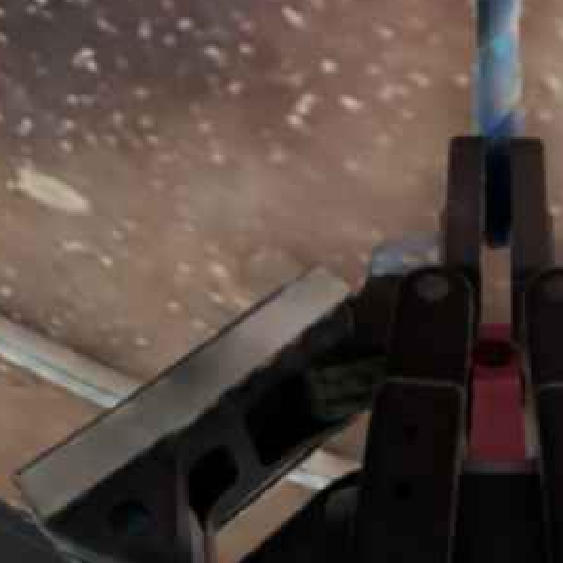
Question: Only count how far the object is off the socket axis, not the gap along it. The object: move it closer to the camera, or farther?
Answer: Farther

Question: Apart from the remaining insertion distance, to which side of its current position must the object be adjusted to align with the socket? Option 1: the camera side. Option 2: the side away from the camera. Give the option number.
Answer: 2

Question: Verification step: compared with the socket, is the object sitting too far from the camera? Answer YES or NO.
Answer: NO
